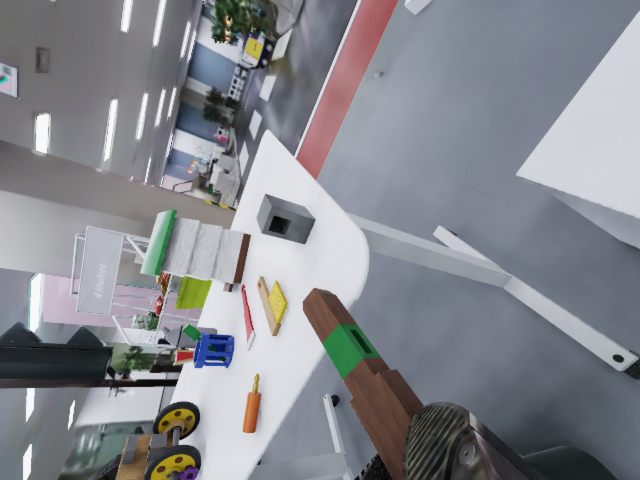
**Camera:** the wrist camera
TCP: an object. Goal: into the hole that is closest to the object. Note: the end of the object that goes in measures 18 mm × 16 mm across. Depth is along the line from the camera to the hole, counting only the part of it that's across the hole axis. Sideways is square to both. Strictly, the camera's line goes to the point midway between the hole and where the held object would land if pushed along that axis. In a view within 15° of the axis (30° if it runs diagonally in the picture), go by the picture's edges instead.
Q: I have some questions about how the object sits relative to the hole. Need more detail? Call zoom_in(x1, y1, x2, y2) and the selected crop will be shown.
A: zoom_in(200, 200, 410, 410)
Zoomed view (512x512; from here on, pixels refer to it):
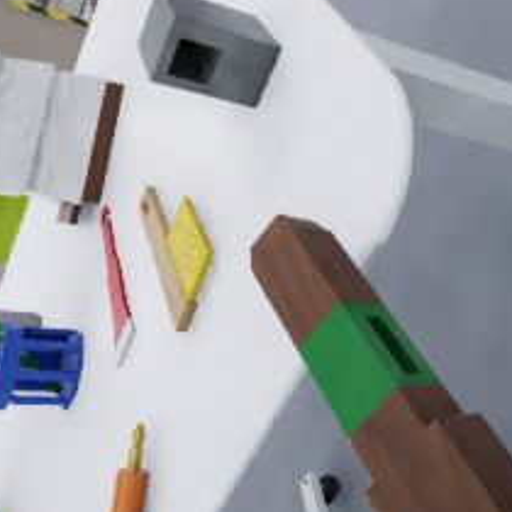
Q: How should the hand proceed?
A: Swing the object's back end 5° left and 15° to the near side, pivoting on its leading end. Roll it 12° counterclockwise, as seen from its back end. Then slide it straight in.
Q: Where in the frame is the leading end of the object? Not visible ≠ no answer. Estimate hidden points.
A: [281, 234]
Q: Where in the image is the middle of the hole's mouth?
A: [194, 62]
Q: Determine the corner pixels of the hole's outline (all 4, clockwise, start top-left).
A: [180, 37], [222, 50], [208, 85], [166, 74]
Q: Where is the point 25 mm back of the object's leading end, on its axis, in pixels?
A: [331, 310]
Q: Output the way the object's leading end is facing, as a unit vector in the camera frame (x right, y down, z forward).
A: [-0.48, -0.58, 0.66]
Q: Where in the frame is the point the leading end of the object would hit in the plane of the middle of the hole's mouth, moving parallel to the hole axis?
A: [194, 61]
